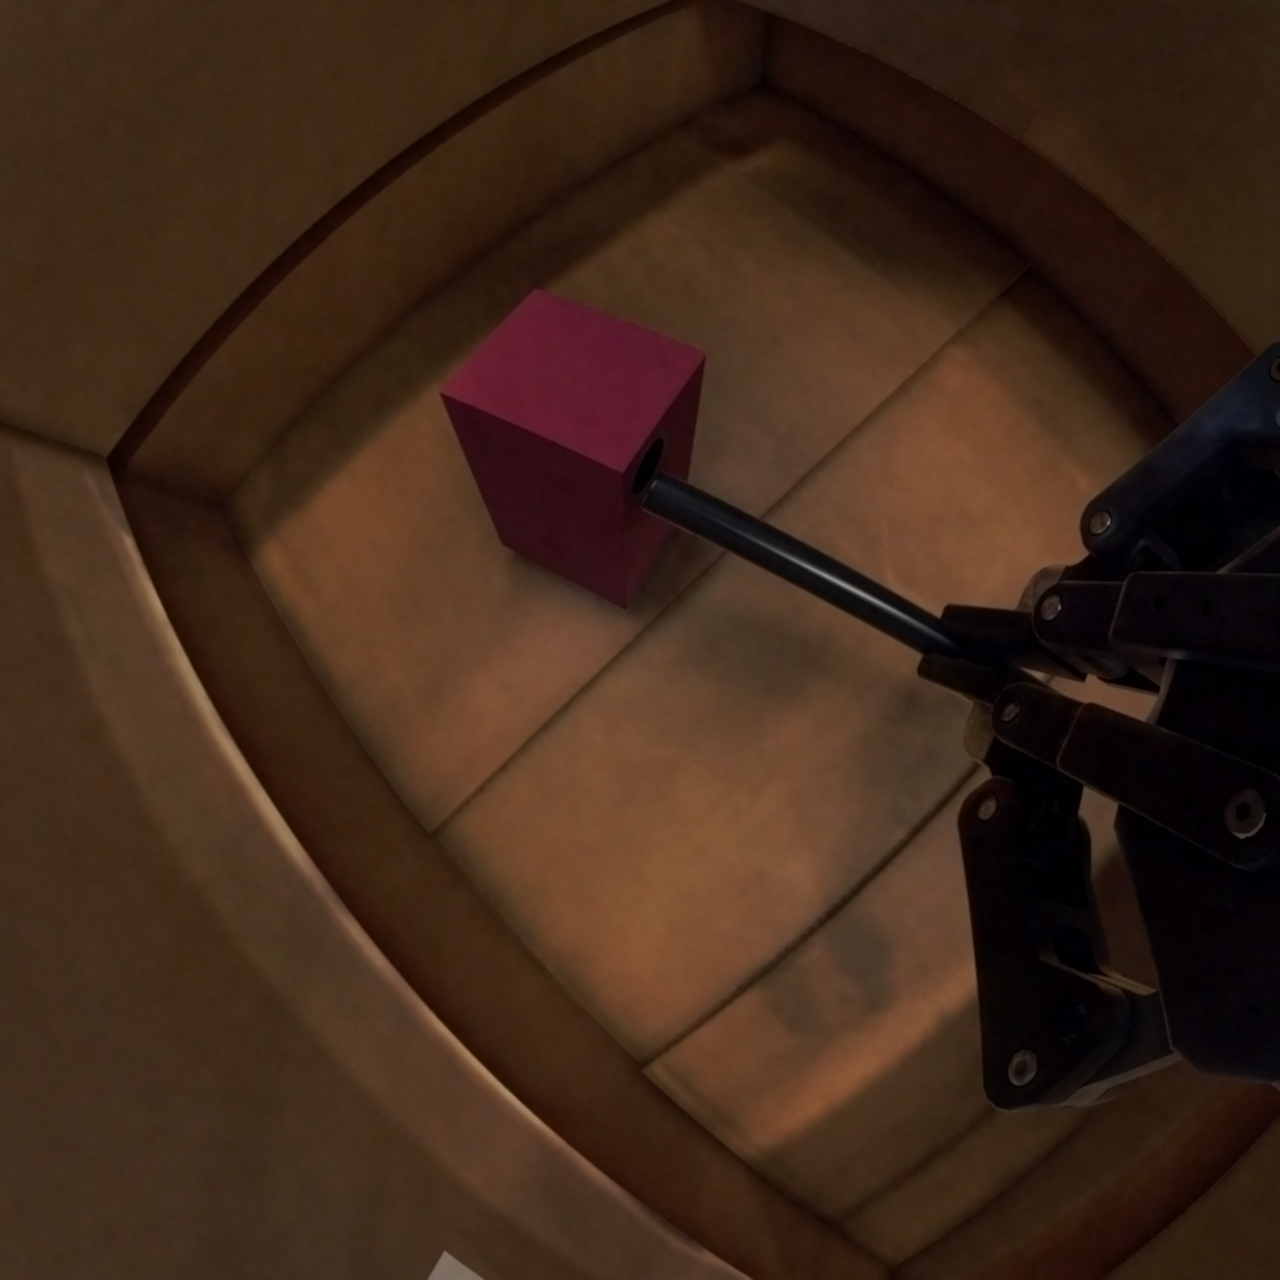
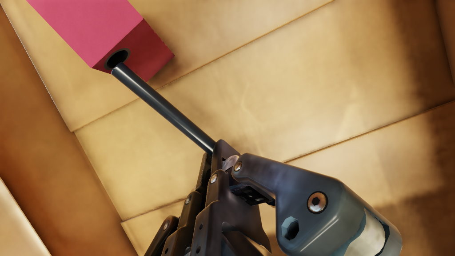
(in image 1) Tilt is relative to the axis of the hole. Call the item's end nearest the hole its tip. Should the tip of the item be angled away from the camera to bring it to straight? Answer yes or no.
yes
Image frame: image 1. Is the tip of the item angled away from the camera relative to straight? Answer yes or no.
no
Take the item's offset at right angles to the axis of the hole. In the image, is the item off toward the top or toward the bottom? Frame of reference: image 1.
Bottom
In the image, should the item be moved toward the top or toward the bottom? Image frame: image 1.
Top
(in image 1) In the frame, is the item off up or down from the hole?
down
